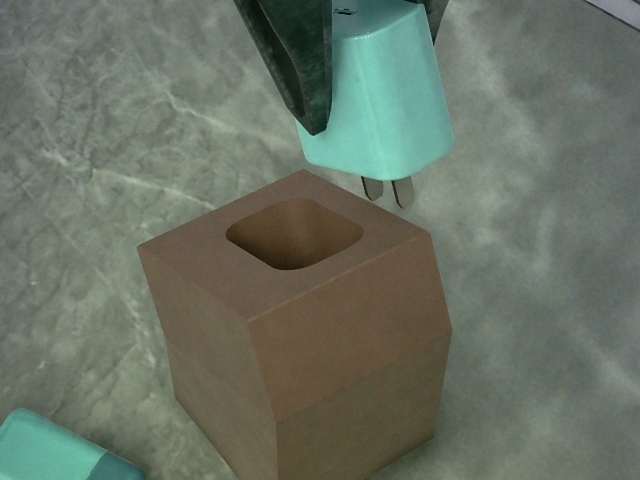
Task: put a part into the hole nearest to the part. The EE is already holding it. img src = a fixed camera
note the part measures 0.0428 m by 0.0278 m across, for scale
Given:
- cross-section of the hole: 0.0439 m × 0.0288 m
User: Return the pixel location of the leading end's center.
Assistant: [392, 202]
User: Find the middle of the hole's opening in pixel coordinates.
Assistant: [293, 232]
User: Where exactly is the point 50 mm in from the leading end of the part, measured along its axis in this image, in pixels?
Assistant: [351, 38]
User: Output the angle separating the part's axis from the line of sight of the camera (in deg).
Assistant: 64 deg
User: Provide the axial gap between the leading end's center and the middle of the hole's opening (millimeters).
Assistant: 2.5 mm
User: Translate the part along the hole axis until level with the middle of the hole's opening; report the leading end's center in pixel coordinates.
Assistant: [393, 210]
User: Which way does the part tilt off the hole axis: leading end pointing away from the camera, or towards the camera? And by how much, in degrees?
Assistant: 0 deg
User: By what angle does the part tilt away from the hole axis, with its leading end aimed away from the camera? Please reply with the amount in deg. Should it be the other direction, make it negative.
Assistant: 0
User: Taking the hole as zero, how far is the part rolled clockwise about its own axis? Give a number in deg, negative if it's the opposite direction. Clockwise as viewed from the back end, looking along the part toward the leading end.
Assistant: -12
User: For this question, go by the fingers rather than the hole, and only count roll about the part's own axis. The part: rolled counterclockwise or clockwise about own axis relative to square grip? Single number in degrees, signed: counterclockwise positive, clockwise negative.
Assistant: 11
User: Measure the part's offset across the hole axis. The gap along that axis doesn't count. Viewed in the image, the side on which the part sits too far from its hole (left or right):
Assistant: Right
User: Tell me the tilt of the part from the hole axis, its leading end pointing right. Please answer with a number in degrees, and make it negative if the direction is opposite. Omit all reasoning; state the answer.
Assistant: 0
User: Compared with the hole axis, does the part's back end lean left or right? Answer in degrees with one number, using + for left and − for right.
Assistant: 0
